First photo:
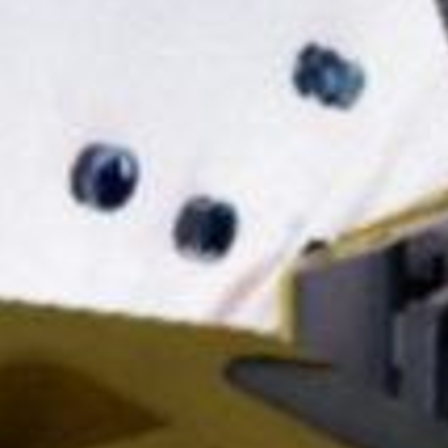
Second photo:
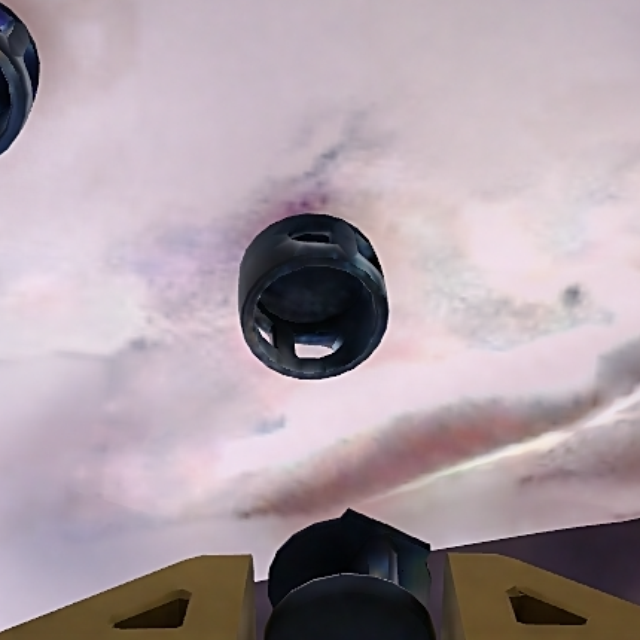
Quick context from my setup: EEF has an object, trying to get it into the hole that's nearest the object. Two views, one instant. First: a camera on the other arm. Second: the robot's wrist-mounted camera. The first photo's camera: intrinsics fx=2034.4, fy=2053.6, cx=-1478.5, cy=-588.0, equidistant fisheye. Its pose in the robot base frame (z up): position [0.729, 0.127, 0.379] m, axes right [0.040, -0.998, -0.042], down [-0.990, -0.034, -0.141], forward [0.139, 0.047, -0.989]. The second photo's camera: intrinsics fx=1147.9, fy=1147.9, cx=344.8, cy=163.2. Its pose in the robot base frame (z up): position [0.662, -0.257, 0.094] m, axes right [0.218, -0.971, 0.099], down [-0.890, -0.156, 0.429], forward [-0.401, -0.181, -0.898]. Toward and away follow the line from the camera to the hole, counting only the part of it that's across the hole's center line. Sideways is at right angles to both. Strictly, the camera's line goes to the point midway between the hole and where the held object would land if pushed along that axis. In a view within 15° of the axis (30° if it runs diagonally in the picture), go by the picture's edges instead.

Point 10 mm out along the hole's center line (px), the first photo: (243, 240)
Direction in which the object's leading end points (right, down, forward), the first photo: [0.14, 0.15, 0.98]
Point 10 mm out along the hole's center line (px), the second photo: (323, 376)
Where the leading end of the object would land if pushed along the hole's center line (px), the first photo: (218, 239)
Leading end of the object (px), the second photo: (349, 579)
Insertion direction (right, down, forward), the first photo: [0.04, 0.14, 0.99]
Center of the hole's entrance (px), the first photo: (218, 233)
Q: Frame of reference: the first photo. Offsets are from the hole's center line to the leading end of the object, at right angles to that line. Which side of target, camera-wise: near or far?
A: Far.
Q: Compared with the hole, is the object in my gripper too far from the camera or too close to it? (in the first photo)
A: It's too far from the camera.
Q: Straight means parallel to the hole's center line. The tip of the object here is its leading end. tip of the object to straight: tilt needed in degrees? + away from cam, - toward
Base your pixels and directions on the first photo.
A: -5°
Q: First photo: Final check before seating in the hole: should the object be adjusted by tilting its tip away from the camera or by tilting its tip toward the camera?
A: It should be adjusted by tilting its tip 5° toward the camera.
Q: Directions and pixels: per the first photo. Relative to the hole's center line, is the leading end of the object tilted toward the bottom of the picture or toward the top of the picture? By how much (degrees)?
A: 1° up
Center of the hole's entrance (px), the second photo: (315, 321)
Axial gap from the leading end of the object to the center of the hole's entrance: 35 mm
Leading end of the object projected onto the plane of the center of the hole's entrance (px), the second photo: (316, 334)
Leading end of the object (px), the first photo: (310, 266)
